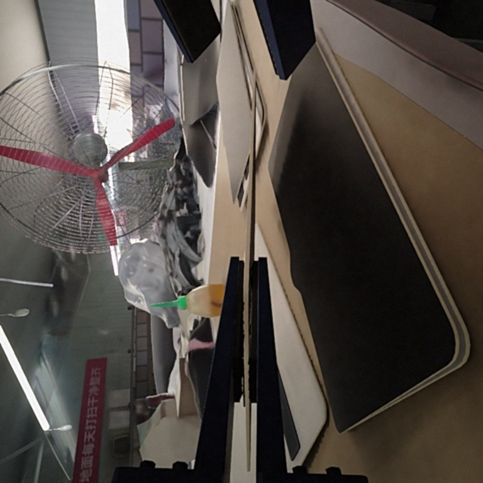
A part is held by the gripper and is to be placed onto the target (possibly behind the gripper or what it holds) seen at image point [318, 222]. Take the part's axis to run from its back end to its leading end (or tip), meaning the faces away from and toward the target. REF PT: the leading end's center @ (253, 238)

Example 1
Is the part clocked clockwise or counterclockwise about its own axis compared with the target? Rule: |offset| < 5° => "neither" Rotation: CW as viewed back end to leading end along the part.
counterclockwise
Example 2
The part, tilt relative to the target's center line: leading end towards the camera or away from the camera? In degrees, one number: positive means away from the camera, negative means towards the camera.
-14.4
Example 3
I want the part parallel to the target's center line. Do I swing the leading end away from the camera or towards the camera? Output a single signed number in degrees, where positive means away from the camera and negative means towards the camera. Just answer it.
14.4
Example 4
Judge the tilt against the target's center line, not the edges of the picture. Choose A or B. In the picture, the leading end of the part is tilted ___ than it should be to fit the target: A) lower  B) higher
A
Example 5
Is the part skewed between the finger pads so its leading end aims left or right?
right
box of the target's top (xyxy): [268, 30, 445, 430]
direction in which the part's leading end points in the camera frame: [1.00, 0.01, -0.04]
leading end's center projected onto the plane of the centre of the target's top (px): (317, 236)
